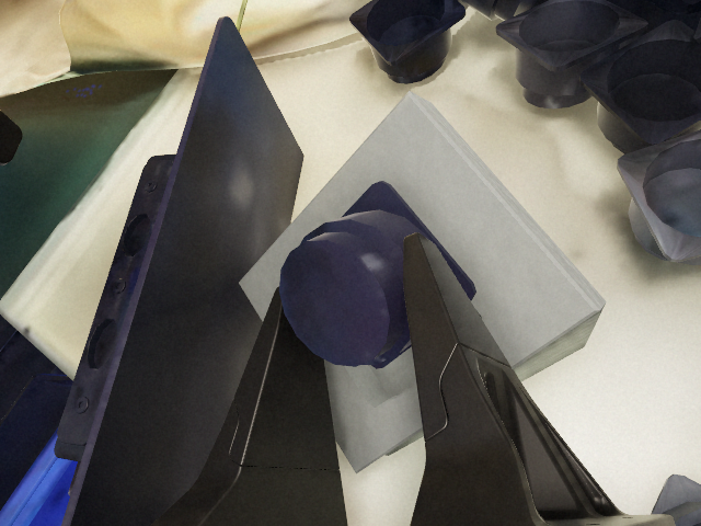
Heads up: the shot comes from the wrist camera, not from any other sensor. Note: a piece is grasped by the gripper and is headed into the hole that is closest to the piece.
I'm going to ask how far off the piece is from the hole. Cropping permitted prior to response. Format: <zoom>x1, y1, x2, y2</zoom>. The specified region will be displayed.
<zoom>190, 100, 610, 520</zoom>
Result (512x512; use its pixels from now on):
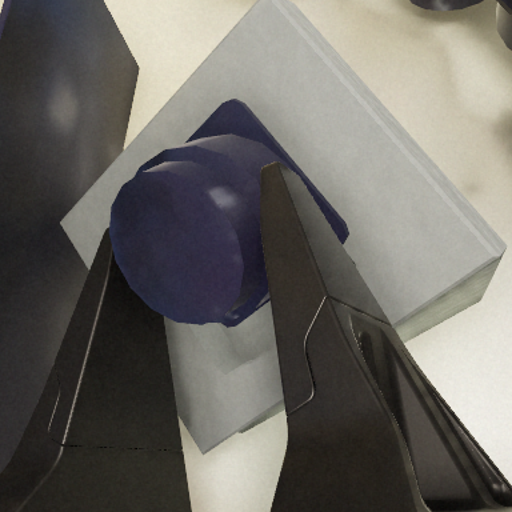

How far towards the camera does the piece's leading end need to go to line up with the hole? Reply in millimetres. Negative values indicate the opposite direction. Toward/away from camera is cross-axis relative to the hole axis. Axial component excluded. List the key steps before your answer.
Leading end at (233, 216), hole at (233, 253)
Gap along the axis ≈ 4.8 mm
Pushed straight in, it lands at (242, 214)
Its miss has a component of 17.2 px nearer to the camera
Scale that way ≈ 3.42 px/mm
Offset = 17.2 / 3.42 = 5.0 mm
Answer: -5.0

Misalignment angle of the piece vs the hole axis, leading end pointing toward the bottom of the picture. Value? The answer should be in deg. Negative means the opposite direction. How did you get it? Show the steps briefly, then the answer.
Leading end at (233, 216)
20 mm back along its center line: (193, 237)
If it were straight, that would be at (189, 224)
The difference has a component of 13.7 px toward the bottom of the picture
At about 4.56 px/mm, that's 13.7 / 4.56 = 3.0 mm
Its back end leans asin(3.0 / 20) = 9° that way, so its leading end points toward the top of the picture
Answer: -9

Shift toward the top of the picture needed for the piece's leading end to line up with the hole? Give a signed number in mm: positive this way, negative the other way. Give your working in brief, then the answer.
Leading end at (233, 216), hole at (233, 253)
Gap along the axis ≈ 4.8 mm
Pushed straight in, it lands at (242, 214)
Its miss has a component of 35.5 px toward the top of the picture
Scale that way ≈ 3.91 px/mm
Offset = 35.5 / 3.91 = 9.1 mm
Answer: -9.1

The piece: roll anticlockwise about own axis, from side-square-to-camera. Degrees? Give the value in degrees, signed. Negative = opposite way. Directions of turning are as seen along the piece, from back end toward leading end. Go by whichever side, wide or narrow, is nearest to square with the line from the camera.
12

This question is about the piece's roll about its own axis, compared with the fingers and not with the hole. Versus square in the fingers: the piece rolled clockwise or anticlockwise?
Anticlockwise

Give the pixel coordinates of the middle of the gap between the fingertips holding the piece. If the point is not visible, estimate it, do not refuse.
(195, 204)

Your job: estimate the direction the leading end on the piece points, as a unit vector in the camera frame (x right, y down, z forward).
[0.49, -0.20, 0.85]

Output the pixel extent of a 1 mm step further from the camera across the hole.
3.4

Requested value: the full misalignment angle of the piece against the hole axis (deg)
9°

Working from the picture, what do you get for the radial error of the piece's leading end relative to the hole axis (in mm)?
10.4 mm
